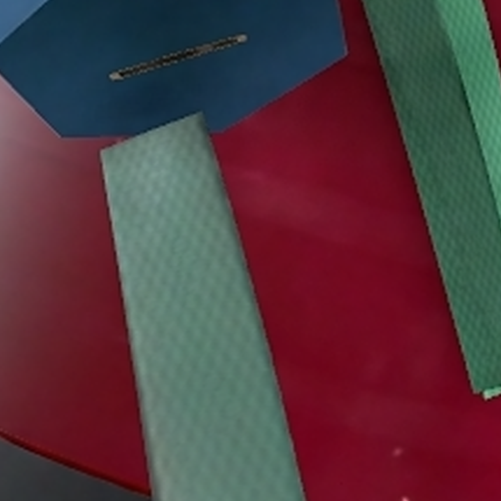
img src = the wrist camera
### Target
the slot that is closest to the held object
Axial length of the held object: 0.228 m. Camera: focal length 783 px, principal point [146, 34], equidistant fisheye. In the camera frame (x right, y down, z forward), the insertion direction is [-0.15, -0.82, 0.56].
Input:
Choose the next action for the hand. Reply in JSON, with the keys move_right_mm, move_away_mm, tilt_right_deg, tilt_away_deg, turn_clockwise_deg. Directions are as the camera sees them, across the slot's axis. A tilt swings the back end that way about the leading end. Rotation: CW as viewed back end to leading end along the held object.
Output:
{"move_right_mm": 5.5, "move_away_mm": -8.9, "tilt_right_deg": 0, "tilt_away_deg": 15, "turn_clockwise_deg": 0}

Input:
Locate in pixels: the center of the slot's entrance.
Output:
[177, 57]

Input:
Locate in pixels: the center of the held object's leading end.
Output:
[151, 129]

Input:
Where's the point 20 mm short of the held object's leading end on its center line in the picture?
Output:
[170, 244]

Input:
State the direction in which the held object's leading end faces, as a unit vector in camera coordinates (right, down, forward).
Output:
[-0.12, -0.65, 0.75]

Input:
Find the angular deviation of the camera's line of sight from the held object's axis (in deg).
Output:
48.2

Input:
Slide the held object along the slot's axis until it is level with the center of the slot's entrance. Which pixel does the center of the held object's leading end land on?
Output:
[145, 95]
